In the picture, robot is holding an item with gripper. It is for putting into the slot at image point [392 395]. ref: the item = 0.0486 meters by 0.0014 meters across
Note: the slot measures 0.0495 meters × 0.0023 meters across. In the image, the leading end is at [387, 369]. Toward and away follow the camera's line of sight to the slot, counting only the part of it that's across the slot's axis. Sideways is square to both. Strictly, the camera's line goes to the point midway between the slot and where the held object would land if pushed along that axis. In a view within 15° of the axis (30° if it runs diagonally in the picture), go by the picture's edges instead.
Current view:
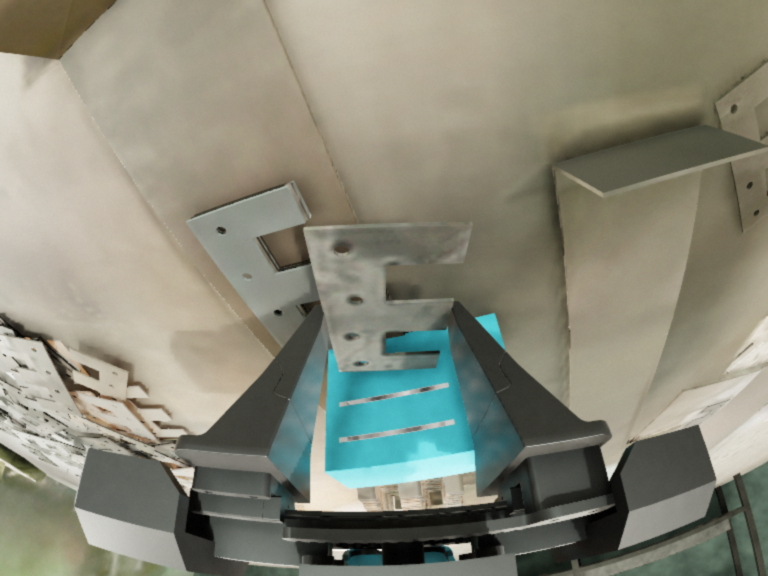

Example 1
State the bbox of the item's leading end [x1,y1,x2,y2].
[339, 365, 435, 372]
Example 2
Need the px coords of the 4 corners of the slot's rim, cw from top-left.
[347, 401], [439, 384], [440, 388], [347, 405]
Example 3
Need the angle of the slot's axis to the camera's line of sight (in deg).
30.7°
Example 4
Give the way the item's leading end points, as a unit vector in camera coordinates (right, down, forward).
[0.00, 0.57, 0.82]
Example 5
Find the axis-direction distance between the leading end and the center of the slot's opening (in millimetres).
11.2 mm
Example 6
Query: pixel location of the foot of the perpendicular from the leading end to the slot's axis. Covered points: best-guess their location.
[386, 385]
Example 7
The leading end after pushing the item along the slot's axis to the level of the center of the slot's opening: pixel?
[393, 379]
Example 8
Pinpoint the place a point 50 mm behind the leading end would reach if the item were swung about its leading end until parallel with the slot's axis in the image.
[353, 307]
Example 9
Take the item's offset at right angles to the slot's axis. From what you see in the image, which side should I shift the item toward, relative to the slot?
The left
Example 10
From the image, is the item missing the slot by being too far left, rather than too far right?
No
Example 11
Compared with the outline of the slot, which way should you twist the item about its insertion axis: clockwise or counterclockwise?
Twist it counterclockwise.
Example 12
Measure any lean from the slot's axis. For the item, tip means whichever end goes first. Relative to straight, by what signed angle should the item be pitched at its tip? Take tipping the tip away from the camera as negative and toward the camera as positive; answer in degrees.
+14.2°
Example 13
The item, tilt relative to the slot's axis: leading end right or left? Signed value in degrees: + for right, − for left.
-10.8
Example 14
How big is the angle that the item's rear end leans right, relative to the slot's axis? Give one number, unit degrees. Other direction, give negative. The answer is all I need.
10.8
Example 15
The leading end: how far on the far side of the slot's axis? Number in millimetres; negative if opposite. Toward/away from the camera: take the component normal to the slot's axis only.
8.2
